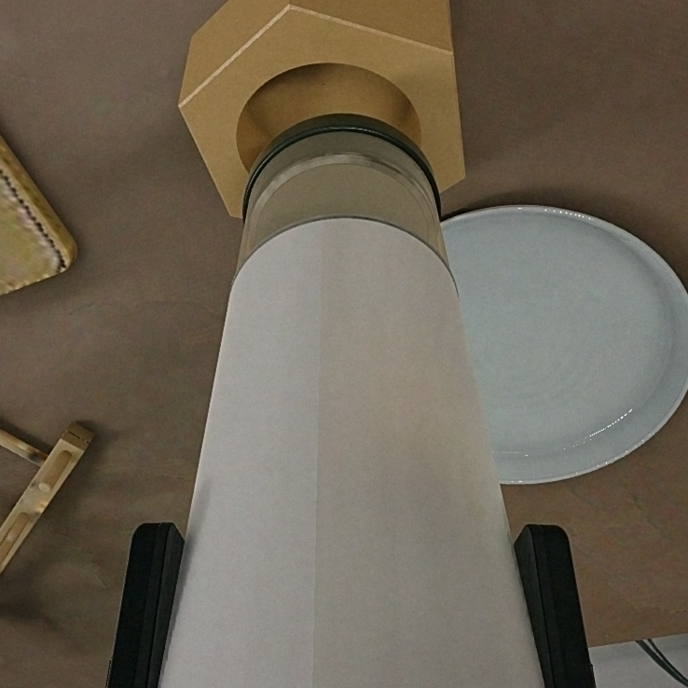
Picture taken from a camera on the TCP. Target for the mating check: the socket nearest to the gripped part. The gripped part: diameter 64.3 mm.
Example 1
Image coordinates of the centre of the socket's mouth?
[329, 144]

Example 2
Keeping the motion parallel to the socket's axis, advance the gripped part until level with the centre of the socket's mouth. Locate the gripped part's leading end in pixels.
[340, 132]

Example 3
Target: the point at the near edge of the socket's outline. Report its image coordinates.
[328, 62]

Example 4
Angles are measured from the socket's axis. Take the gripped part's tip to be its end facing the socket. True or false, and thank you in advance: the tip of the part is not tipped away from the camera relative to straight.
False

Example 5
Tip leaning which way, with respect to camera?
Away from the camera.

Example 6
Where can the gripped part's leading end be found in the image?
[341, 202]

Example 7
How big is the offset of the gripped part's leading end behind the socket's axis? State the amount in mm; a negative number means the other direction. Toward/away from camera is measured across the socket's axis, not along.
-5.4

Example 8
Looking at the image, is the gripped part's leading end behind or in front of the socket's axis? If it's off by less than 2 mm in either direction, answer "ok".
In front

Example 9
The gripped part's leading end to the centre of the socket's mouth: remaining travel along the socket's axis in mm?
35.9 mm

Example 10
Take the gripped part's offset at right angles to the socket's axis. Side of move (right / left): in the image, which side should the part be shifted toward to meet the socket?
Left

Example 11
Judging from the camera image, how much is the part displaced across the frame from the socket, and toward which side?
4.3 mm toward the right

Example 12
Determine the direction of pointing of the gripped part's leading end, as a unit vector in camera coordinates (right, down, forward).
[0.00, -0.63, 0.78]

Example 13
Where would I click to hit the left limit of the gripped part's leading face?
[247, 202]

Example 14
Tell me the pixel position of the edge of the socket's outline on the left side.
[236, 144]

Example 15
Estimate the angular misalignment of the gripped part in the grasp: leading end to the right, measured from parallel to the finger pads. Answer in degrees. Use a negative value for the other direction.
-1
